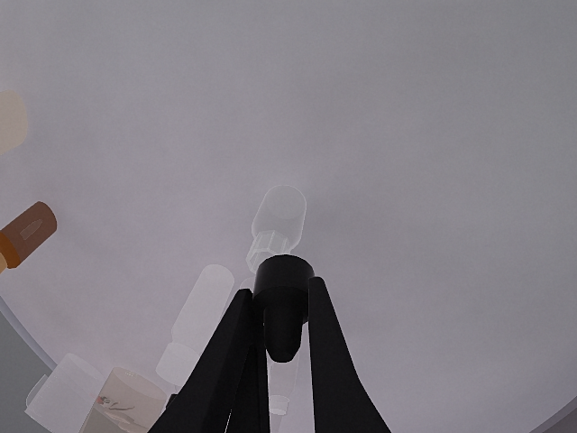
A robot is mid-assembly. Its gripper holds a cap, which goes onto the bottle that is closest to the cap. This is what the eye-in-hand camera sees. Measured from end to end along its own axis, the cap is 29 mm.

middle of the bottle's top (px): (265, 264)
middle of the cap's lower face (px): (285, 276)
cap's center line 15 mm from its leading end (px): (283, 313)
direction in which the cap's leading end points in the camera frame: [0.04, -0.53, 0.85]
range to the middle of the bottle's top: 9.8 cm
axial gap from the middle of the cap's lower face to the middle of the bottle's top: 6.5 mm
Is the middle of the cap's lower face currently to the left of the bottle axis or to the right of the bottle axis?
right
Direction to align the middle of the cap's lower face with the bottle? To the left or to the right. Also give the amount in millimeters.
7.3 mm left
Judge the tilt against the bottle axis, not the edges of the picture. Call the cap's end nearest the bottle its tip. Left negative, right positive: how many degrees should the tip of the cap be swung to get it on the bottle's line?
6°
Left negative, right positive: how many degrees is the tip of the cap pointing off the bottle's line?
-6°
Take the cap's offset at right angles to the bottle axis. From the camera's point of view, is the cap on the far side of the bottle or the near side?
The near side
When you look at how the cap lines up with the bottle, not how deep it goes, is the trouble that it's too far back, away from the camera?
No
